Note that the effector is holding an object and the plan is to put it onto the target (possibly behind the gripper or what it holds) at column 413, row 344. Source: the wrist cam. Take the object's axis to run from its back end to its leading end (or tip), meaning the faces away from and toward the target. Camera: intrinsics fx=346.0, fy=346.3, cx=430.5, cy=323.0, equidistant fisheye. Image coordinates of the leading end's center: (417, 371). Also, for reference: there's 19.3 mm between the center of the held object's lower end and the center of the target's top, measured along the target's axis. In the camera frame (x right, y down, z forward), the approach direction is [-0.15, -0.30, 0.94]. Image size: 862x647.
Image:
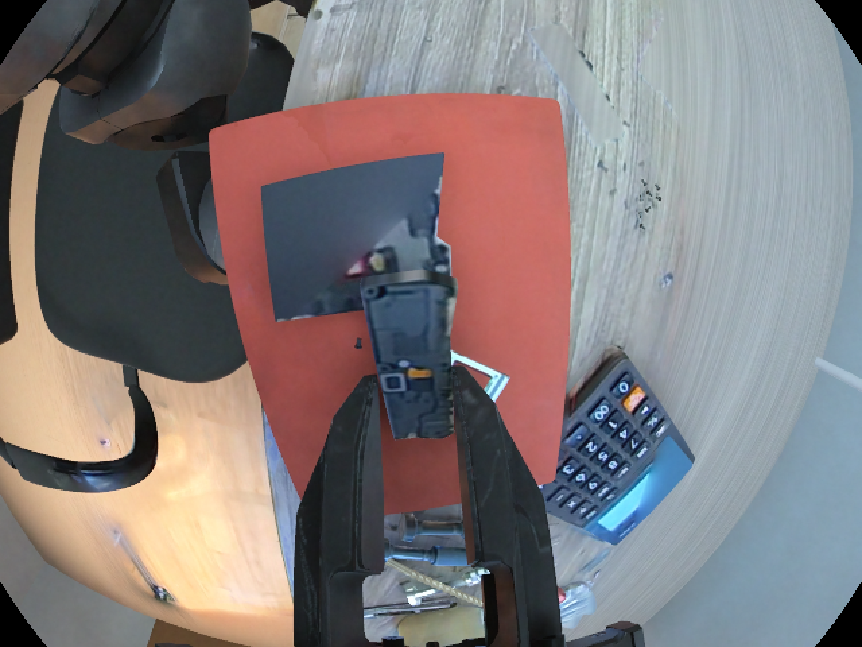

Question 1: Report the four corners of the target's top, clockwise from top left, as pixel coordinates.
(206, 129), (560, 95), (555, 481), (309, 523)

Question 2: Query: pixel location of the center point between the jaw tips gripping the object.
(414, 375)

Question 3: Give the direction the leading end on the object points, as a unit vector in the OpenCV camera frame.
[-0.06, -0.67, 0.74]

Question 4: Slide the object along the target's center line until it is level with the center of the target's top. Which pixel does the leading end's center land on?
(411, 346)

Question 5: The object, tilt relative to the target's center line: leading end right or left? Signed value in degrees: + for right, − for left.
9

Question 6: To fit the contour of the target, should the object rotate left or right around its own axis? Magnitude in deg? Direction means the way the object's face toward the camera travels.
1° left

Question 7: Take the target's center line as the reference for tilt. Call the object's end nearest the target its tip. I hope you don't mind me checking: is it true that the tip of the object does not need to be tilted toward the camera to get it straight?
Yes

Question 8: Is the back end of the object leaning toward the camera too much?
No
